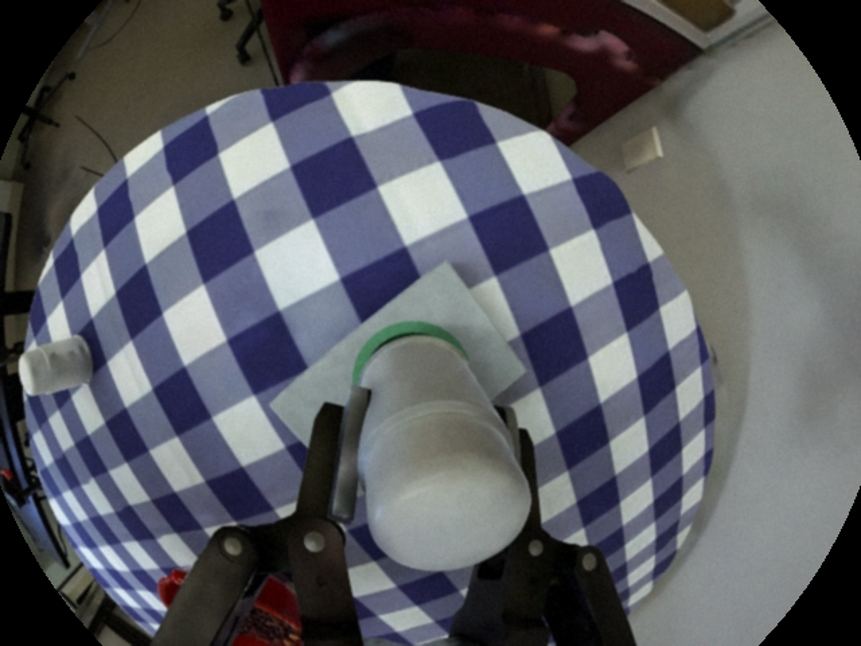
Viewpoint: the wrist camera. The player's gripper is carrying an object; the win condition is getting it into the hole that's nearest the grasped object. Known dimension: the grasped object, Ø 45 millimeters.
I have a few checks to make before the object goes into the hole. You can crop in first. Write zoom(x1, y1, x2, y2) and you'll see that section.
zoom(270, 300, 570, 600)
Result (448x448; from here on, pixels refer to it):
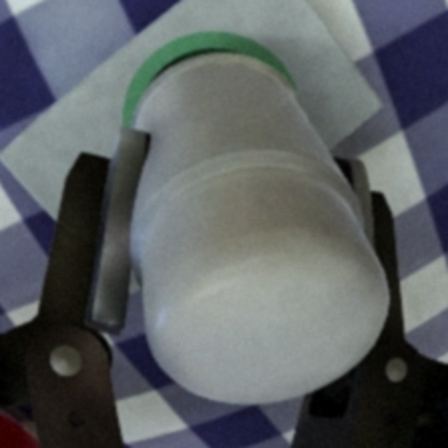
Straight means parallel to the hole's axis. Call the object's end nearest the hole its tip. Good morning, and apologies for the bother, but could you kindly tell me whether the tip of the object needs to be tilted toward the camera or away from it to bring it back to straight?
Away
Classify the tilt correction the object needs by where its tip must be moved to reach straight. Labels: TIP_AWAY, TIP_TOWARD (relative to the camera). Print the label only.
TIP_AWAY
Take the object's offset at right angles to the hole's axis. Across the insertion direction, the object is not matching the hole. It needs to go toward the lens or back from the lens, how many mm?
Back from the lens, 3.3 mm.
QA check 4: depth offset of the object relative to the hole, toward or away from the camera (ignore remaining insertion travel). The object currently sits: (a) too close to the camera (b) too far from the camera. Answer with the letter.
a
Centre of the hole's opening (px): (213, 121)
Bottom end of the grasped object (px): (219, 138)
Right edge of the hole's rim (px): (283, 102)
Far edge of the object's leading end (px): (239, 210)
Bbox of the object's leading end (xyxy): [130, 52, 305, 213]
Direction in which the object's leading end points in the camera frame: [-0.14, -0.19, 0.97]
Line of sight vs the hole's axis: 16.5 degrees
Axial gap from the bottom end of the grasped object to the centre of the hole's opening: 27.7 mm
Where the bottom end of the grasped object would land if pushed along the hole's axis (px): (211, 111)
